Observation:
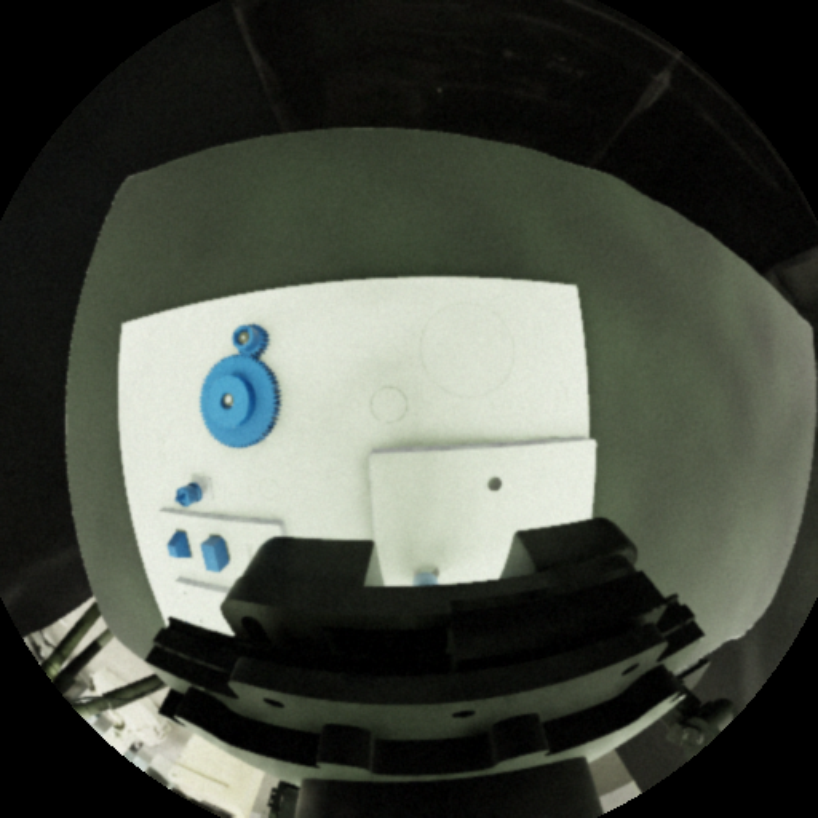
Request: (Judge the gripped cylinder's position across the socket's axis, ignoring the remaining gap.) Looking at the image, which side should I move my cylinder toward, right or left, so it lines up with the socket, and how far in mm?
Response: Right, 1.6 mm
